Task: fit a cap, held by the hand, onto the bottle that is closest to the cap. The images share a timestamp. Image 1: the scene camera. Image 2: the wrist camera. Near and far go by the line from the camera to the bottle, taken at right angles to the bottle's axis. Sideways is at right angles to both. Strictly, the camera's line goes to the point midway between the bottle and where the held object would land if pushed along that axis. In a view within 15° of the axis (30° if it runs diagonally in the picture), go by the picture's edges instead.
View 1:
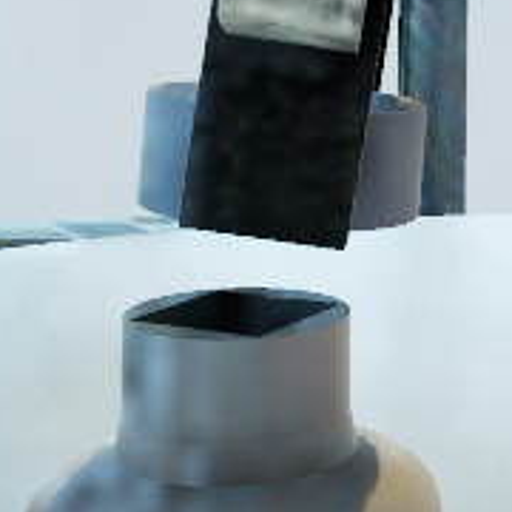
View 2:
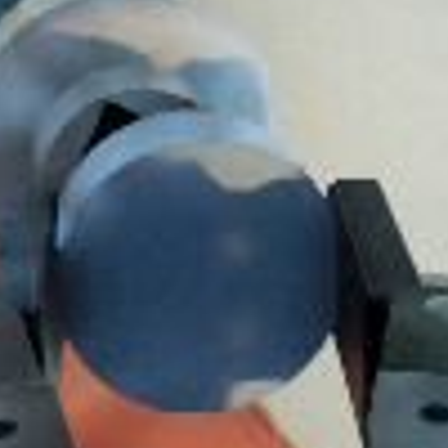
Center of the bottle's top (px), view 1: (237, 311)
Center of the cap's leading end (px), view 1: (279, 205)
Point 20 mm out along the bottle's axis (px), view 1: (238, 164)
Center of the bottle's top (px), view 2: (142, 189)
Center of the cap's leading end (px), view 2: (188, 243)
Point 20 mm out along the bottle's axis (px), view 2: (155, 222)
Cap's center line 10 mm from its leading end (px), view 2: (198, 267)
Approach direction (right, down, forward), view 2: [-0.13, -0.23, 0.96]
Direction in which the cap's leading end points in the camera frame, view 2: [-0.13, -0.30, 0.94]
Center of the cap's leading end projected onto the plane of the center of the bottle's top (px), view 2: (177, 219)
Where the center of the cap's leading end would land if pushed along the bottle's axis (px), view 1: (278, 303)

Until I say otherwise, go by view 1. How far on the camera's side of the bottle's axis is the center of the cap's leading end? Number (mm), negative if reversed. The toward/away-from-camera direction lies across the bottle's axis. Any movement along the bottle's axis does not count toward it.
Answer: -5

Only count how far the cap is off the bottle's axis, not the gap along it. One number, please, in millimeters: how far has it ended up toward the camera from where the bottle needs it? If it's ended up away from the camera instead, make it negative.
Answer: -5 mm

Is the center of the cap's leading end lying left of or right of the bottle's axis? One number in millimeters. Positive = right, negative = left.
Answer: 6

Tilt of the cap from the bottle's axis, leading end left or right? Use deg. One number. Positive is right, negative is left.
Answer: -4

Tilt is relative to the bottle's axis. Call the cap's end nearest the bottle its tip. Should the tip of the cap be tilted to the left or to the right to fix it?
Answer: The tip should be tilted to the right.

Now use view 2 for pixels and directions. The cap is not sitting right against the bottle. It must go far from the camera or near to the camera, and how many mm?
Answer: Near to the camera, by 7 mm.
